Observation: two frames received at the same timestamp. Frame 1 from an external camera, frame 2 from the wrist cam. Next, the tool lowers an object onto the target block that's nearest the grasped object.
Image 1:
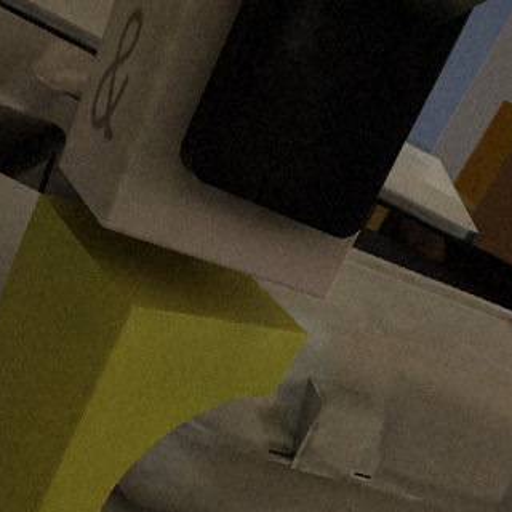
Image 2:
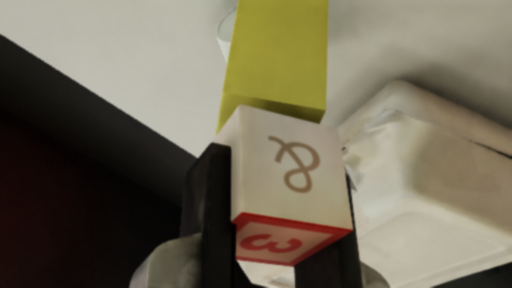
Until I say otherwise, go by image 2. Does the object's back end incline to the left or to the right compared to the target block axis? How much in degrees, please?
Right, 8 degrees
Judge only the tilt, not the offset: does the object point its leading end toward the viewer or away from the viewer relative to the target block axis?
Toward
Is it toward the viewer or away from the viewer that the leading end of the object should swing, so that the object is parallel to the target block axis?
Away
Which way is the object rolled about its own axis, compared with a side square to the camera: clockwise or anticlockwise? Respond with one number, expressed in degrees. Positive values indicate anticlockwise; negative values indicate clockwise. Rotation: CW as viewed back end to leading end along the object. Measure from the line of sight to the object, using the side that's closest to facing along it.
-28
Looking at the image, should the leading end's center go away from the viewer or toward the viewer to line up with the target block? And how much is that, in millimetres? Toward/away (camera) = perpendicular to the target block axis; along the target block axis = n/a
0 mm
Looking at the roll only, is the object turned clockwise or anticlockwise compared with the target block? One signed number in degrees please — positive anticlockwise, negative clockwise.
-17
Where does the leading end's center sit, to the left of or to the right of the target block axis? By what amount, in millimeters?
Right, 1 mm
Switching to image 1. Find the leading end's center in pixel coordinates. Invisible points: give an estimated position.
(184, 230)
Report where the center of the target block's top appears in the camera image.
(174, 262)
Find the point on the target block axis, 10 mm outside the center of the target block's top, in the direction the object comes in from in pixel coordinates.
(206, 194)
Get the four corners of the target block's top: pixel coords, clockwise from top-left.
(37, 189), (205, 231), (311, 336), (130, 306)
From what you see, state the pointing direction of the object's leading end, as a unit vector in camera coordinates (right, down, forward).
[-0.37, 0.87, 0.31]
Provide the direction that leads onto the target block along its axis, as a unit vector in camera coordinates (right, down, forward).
[-0.42, 0.80, 0.42]
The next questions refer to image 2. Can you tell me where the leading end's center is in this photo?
(266, 143)
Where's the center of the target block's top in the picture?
(265, 131)
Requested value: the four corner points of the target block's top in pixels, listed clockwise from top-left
(221, 91), (327, 110), (302, 164), (212, 149)
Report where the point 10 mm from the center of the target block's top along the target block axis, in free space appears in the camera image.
(262, 160)
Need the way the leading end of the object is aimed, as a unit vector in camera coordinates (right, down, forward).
[-0.03, -0.85, 0.52]
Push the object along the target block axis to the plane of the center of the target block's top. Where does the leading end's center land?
(267, 131)
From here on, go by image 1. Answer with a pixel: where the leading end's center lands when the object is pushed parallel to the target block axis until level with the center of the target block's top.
(170, 260)
